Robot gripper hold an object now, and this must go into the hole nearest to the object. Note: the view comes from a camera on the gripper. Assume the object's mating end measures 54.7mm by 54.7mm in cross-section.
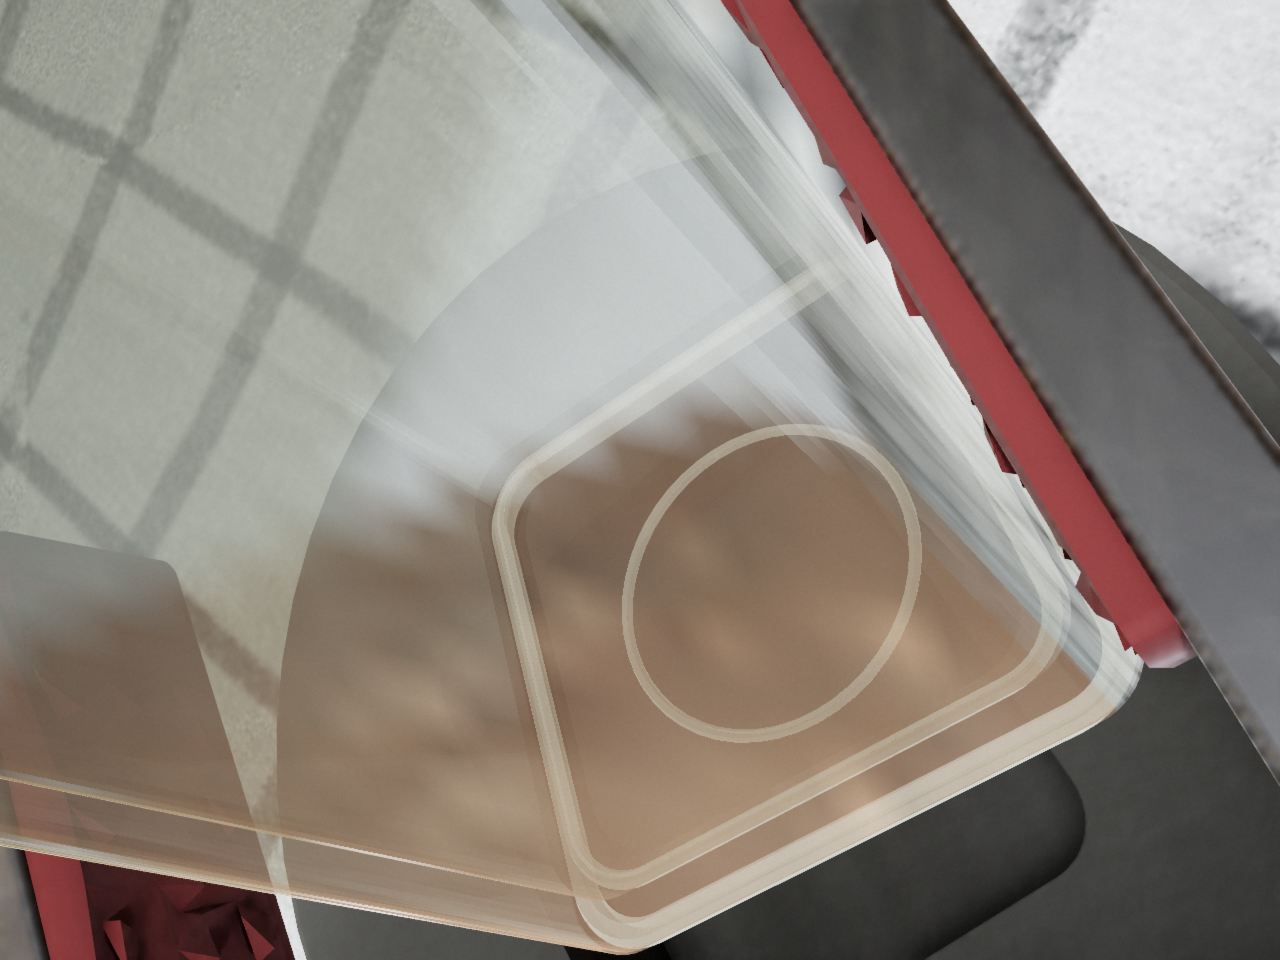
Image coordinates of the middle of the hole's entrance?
(716, 740)
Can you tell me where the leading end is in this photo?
(765, 577)
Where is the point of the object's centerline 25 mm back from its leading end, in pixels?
(612, 467)
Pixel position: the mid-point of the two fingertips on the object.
(386, 317)
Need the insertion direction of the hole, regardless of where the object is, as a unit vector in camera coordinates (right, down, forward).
[0.51, 0.12, 0.85]
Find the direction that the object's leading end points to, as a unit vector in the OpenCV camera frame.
[0.55, 0.40, 0.73]
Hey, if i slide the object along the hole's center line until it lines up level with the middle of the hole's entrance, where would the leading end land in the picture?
(811, 584)
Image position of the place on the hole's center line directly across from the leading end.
(664, 745)
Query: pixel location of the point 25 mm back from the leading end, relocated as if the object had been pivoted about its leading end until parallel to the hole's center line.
(624, 558)
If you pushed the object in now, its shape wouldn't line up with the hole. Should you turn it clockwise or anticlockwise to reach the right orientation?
Turn it anticlockwise.
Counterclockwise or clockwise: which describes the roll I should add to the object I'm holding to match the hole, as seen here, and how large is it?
Counterclockwise, 5.7°.
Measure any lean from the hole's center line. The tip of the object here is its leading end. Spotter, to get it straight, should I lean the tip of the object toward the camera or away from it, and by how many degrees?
Away from the camera, 4.4°
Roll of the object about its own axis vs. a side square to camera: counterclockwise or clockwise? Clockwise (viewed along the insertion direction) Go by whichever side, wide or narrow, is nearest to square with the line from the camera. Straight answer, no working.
clockwise
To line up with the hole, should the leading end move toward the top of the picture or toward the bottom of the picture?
down
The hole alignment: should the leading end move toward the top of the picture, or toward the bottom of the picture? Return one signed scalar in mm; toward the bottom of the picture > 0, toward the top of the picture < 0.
16
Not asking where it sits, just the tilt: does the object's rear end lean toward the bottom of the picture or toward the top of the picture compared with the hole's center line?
up
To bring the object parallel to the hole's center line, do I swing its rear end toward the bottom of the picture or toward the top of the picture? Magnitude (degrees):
17.0 deg down
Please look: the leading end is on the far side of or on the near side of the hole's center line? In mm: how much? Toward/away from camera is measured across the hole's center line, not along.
11 mm to the near side
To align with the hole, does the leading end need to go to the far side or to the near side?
far side
